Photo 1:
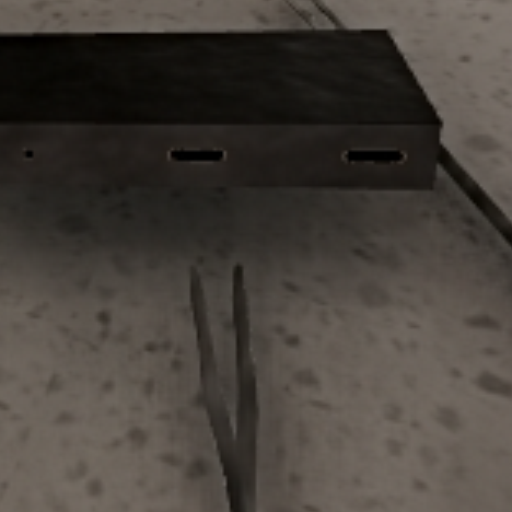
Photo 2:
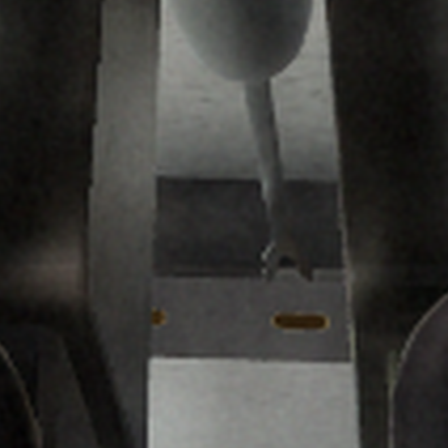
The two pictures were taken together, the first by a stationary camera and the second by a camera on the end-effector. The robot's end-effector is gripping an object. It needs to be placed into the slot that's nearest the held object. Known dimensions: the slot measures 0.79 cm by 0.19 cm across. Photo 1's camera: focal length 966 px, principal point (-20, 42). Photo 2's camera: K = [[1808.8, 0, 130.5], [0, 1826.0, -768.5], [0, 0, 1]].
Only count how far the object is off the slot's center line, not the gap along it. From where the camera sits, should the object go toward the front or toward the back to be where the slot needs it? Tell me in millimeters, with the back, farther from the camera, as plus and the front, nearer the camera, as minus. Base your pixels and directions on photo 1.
-7 mm

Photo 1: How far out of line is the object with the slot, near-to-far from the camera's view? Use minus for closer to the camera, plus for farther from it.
+7 mm

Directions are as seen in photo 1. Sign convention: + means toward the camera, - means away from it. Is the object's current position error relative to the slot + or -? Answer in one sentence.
The error is -.

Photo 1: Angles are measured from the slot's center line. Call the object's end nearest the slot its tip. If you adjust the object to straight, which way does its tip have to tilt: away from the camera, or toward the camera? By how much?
Away from the camera, 10 degrees

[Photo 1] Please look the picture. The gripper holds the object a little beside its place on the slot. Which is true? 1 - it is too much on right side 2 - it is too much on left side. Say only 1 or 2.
1

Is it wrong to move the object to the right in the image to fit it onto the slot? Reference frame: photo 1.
Yes
